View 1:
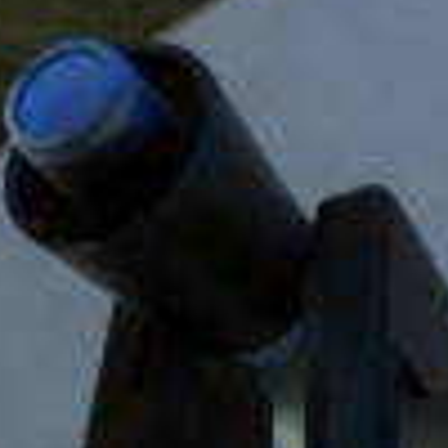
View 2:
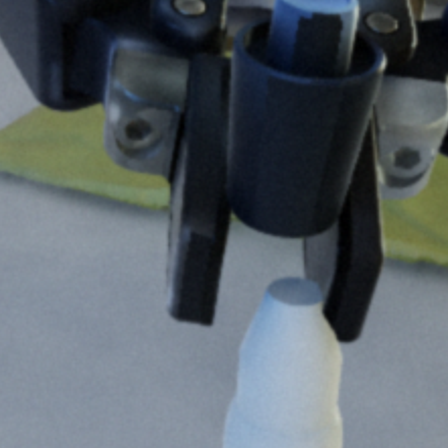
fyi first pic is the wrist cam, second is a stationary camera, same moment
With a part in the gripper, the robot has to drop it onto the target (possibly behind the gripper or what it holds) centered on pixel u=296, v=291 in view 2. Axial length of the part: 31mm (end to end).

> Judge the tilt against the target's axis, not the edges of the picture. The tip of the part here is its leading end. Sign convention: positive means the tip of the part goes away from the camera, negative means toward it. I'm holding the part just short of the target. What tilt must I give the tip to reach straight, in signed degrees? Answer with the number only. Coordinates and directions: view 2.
-8.0

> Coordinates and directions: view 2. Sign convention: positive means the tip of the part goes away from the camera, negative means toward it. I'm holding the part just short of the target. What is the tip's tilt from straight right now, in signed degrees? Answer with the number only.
8.0

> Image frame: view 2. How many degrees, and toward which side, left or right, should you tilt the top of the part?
4.1 degrees, left

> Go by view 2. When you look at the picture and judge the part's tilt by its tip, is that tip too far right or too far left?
The tip is too far left.

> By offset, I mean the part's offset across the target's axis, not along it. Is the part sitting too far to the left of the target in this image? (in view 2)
Yes

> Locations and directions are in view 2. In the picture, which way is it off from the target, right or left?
left
